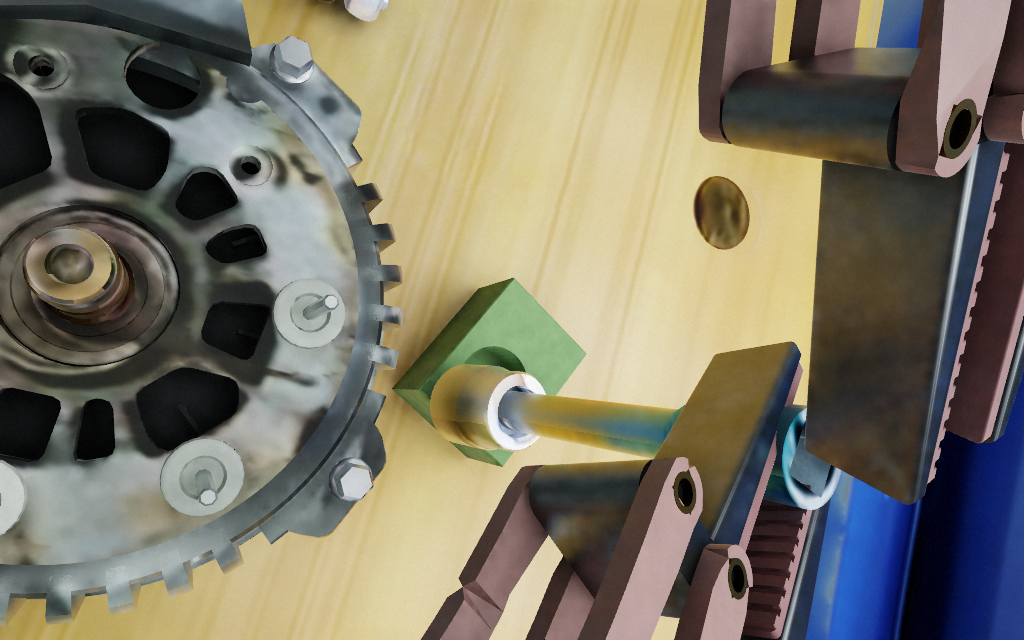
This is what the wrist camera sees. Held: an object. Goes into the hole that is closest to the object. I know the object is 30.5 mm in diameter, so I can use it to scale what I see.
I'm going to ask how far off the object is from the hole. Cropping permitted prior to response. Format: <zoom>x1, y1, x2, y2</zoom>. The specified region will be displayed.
<zoom>290, 120, 720, 550</zoom>
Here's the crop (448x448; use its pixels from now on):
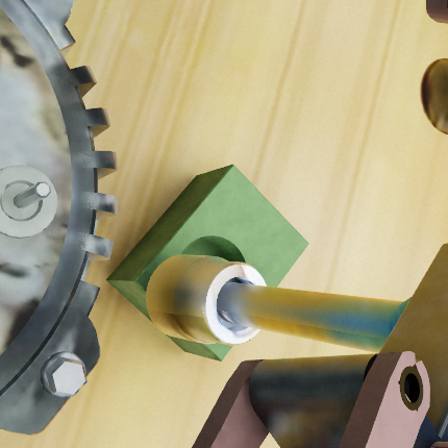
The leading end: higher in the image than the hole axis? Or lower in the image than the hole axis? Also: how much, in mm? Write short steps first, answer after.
Leading end at (180, 295), hole at (212, 275)
Gap along the axis ≈ 12.1 mm
Pushed straight in, it lands at (169, 294)
Its miss has a component of 21.1 px down in the image
Scale that way ≈ 2.55 px/mm
Offset = 21.1 / 2.55 = 8.3 mm
So: Lower, 8.3 mm
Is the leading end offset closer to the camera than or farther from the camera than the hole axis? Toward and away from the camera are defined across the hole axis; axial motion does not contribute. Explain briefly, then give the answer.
Leading end at (180, 295), hole at (212, 275)
Gap along the axis ≈ 12.1 mm
Pushed straight in, it lands at (169, 294)
Its miss has a component of 42.4 px closer to the camera
Scale that way ≈ 2.34 px/mm
Offset = 42.4 / 2.34 = 18.1 mm
So: Closer
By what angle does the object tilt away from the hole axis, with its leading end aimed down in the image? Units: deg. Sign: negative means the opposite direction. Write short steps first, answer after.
Leading end at (180, 295)
50 mm back along its center line: (265, 307)
If it were straight, that would be at (242, 300)
The difference has a component of 6.5 px down in the image
At about 3.25 px/mm, that's 6.5 / 3.25 = 2.0 mm
Its rear end leans asin(2.0 / 50) = 2° that way, so its leading end points up in the image
So: -2
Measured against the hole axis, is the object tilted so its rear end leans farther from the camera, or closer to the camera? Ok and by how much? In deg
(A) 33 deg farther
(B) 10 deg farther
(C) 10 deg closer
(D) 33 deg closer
B
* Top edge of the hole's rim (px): (214, 235)
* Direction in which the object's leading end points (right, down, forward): [-0.59, 0.03, 0.81]
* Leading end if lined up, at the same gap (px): (225, 275)
